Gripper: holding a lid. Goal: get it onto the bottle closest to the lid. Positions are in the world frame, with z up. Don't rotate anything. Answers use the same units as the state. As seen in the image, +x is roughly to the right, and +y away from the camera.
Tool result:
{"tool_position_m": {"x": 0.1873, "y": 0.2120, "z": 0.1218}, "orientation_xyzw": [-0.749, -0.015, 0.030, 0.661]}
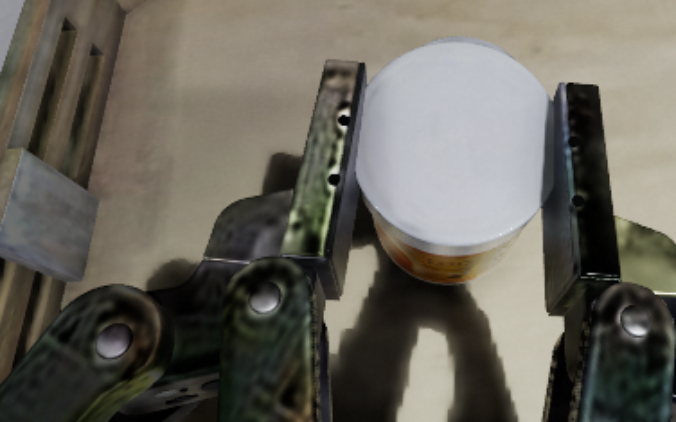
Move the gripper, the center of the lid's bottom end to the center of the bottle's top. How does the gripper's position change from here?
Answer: {"x": 0.0003, "y": 0.0231, "z": -0.0162}
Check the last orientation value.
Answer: [-0.749, -0.015, 0.030, 0.661]
